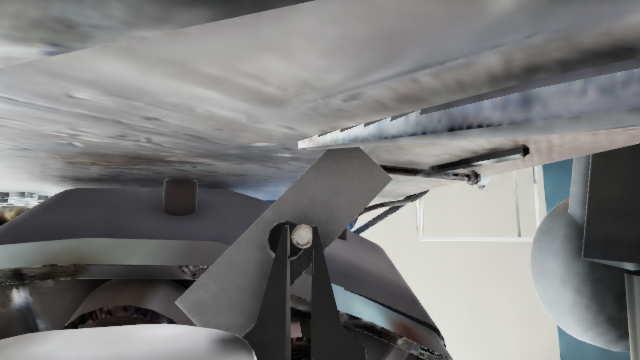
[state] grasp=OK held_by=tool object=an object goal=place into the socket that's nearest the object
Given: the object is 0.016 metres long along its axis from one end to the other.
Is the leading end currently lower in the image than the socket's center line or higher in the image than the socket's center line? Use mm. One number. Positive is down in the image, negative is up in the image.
-2
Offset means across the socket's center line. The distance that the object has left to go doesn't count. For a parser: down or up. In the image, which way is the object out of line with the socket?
up
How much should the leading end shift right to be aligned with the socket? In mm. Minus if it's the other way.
-6
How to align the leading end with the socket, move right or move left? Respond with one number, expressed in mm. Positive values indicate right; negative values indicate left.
-6
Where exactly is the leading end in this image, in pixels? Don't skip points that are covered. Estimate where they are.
[303, 236]
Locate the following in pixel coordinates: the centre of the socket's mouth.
[285, 240]
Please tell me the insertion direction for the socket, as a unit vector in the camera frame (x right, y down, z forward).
[-0.03, 0.12, 0.99]
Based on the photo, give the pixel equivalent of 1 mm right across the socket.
3.1
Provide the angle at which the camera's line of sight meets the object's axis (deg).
1.7°
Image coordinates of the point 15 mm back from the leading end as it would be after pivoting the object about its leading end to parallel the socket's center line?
[302, 237]
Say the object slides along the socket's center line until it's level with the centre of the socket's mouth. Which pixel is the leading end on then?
[303, 235]
